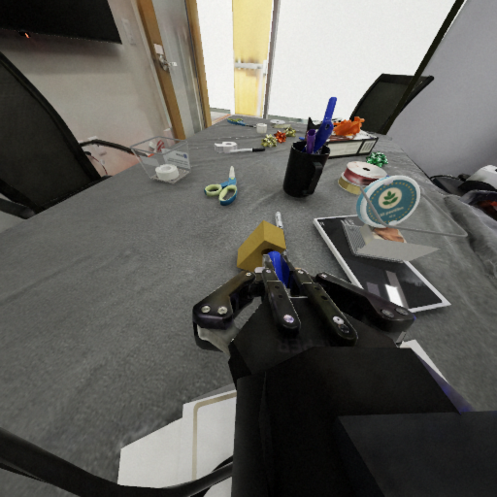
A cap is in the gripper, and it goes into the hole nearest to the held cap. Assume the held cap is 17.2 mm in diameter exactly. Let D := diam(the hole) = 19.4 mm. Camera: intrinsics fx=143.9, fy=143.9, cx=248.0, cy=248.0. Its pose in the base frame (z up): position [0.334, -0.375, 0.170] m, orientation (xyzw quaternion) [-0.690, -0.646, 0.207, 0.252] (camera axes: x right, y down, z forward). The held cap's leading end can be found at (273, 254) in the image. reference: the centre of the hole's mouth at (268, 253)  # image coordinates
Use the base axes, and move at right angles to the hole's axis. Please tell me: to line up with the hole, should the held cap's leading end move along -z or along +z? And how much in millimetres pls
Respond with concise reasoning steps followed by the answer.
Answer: Move right ≈ -6.6 mm, along [0.10, 0.97, 0.21]
Move to the far side ≈ 3.4 mm, along [0.02, 0.21, -0.98]
z: -6.6 × 0.21 + 3.4 × -0.98 = -4.7 mm
Answer: 4.7 mm -z

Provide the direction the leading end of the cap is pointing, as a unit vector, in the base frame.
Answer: [-1.00, 0.09, -0.02]

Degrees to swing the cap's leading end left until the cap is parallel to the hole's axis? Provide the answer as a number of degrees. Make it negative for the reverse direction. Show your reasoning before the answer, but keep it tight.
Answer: Leading end at (273, 254)
20 mm back along its center line: (275, 268)
If it were straight, that would be at (274, 268)
The difference has a component of 0.2 px right
At about 0.85 px/mm, that's 0.2 / 0.85 = 0.2 mm
Its back end leans asin(0.2 / 20) = 1° that way, so its leading end points left
Answer: -1

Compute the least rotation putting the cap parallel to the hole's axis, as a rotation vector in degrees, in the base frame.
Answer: [0, 1, -1]
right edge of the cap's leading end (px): (280, 254)
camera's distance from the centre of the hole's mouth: 19.3 cm
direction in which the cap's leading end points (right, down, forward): [0.01, -0.78, 0.63]
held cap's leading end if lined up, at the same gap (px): (268, 256)
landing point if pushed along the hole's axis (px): (273, 251)
